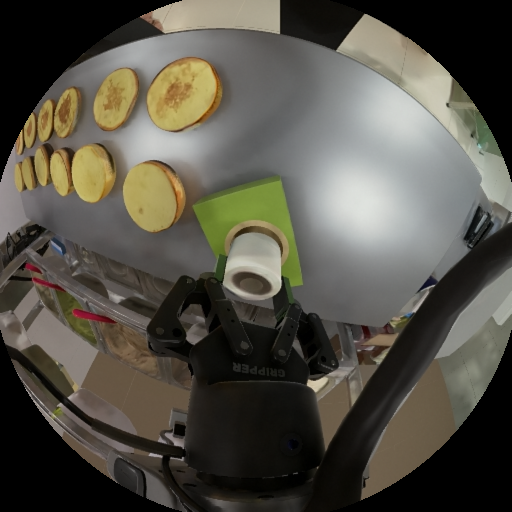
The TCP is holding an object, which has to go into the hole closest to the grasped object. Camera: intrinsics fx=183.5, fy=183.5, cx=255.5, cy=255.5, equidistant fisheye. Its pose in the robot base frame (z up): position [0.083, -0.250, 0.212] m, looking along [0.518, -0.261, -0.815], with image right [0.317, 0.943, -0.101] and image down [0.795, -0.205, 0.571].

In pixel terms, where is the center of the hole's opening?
(256, 249)
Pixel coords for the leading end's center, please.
(255, 252)
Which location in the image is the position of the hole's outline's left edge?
(230, 245)
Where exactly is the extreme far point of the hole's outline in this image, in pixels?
(252, 270)
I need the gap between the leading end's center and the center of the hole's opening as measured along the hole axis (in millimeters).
6.2 mm
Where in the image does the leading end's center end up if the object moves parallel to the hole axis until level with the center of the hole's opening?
(255, 249)
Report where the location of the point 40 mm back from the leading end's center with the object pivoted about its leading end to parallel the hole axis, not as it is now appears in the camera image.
(250, 275)
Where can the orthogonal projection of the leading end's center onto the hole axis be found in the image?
(255, 252)
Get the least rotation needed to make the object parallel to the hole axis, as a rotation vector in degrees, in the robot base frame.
[-2, -10, 0]
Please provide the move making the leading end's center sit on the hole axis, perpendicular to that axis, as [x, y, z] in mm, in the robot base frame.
[1.3, 0.4, 0.0]
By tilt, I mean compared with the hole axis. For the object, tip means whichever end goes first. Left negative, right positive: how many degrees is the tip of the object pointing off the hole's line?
-3°
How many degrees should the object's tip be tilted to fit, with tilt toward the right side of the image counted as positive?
3°
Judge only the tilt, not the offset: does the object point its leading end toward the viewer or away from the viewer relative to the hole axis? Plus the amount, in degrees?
Toward, 9°
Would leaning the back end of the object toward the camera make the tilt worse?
No
